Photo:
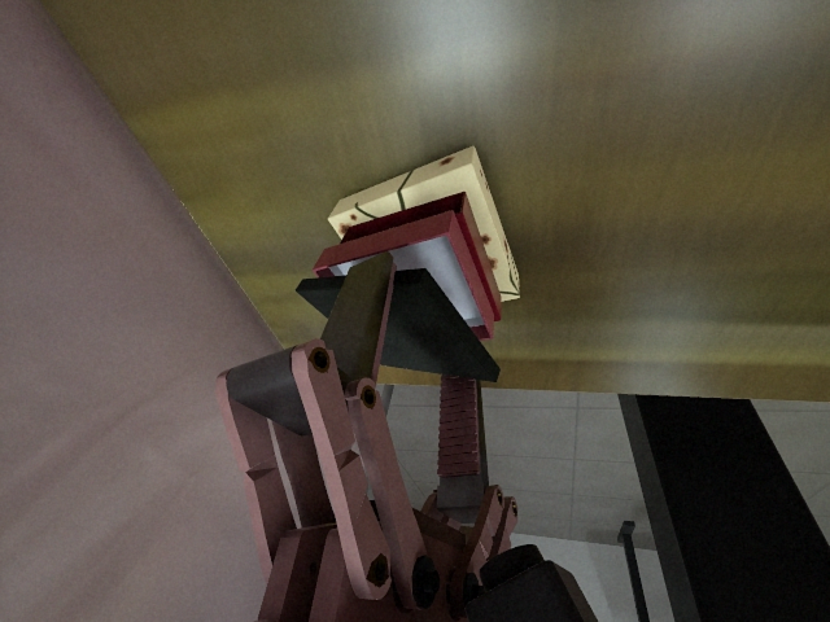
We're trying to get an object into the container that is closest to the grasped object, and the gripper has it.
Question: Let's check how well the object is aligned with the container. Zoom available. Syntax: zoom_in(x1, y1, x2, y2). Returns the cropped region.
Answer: zoom_in(200, 10, 640, 450)
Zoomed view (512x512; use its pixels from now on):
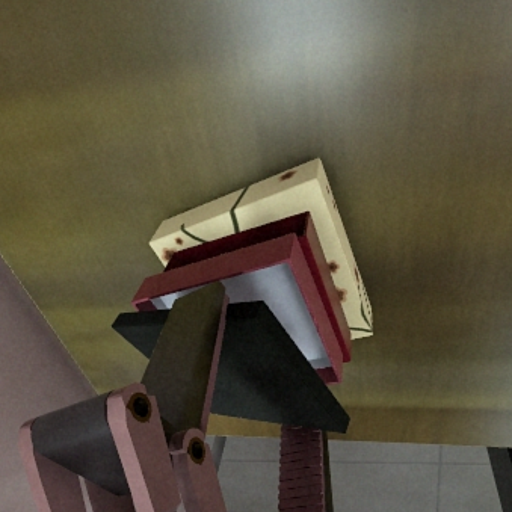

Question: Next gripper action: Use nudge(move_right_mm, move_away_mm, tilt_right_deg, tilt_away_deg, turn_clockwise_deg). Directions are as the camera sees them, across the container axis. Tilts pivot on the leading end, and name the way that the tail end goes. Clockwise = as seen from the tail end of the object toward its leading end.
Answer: nudge(0.0, 17.3, 10, -16, 5)
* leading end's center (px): (234, 364)
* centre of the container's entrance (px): (240, 344)
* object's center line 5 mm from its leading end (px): (229, 374)
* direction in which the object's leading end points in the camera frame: [0.38, -0.81, 0.45]
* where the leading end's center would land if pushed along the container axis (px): (246, 320)
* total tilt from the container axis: 19°
